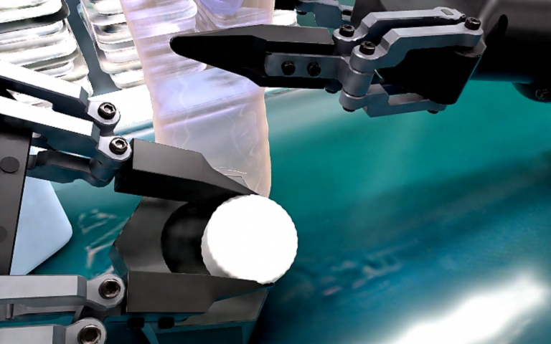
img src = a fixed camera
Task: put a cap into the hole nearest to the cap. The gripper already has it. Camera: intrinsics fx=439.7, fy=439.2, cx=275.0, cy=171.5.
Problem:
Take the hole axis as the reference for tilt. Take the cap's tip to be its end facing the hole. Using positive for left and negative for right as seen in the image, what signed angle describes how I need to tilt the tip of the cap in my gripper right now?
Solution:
8.4°

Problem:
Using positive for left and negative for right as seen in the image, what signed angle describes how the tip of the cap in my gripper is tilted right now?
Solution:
-8.4°

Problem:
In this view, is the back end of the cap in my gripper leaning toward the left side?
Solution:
Yes

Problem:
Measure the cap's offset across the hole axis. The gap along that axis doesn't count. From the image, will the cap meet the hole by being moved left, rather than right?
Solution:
Yes

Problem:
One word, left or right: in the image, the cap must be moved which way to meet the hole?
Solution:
left

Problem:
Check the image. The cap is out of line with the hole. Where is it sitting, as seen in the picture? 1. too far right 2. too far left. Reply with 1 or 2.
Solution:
1

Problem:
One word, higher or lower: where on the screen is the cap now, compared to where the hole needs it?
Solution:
lower

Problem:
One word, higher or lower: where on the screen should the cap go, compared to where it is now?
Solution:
higher
